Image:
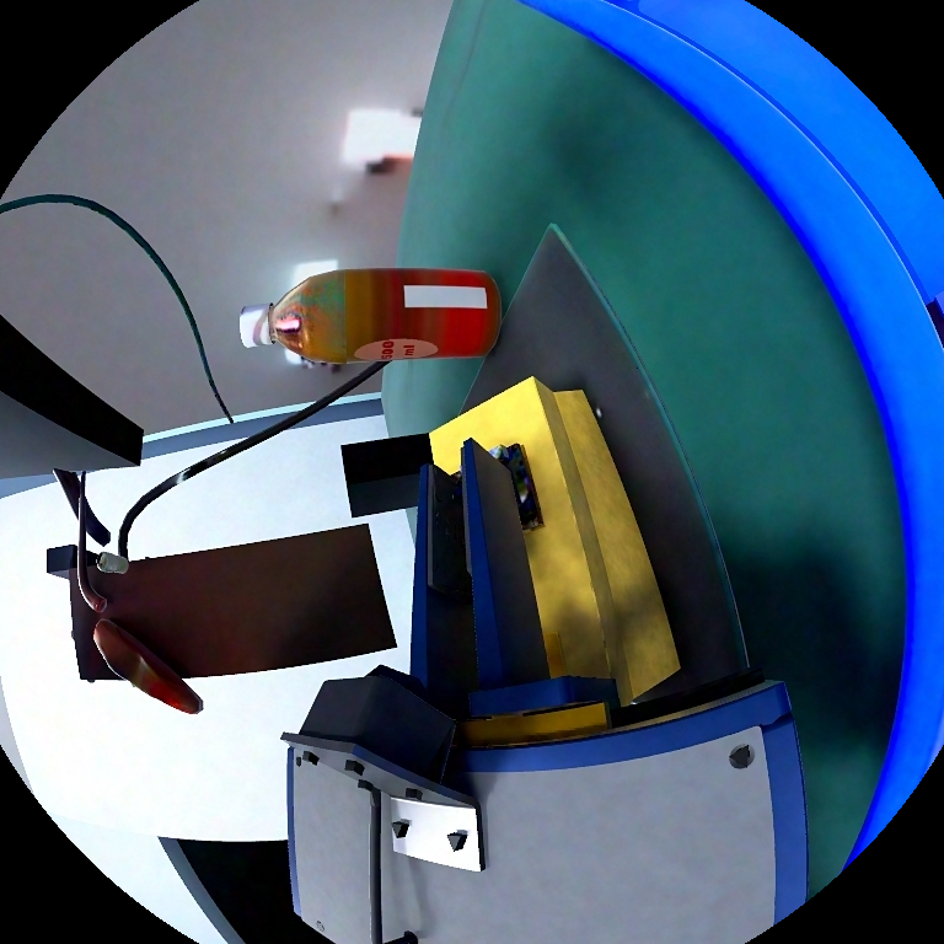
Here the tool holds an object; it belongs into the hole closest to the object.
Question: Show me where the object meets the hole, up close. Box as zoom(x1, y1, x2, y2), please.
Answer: zoom(380, 390, 590, 600)
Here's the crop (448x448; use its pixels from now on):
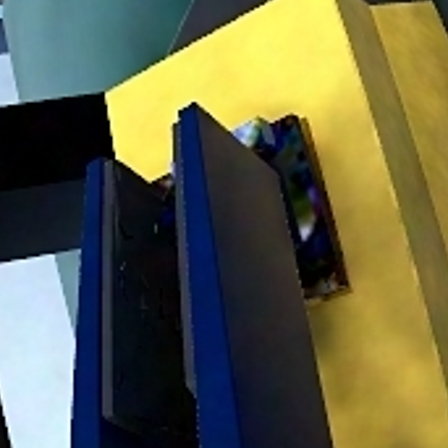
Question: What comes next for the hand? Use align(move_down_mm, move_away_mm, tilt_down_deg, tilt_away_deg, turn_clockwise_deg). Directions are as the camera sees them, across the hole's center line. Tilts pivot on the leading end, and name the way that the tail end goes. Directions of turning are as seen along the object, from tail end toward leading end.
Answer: align(-0.4, -0.4, 1, 3, 2)
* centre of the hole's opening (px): (252, 231)
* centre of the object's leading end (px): (246, 231)
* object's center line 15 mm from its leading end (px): (208, 223)
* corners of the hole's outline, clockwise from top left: (167, 178), (306, 114), (353, 292), (200, 341)
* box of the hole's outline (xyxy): [167, 114, 353, 341]
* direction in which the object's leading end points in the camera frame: [0.55, 0.17, 0.82]
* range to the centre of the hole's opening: 17.1 cm
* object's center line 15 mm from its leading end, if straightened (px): (204, 224)
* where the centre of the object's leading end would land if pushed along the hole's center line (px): (250, 232)
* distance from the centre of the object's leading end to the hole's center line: 0.5 mm
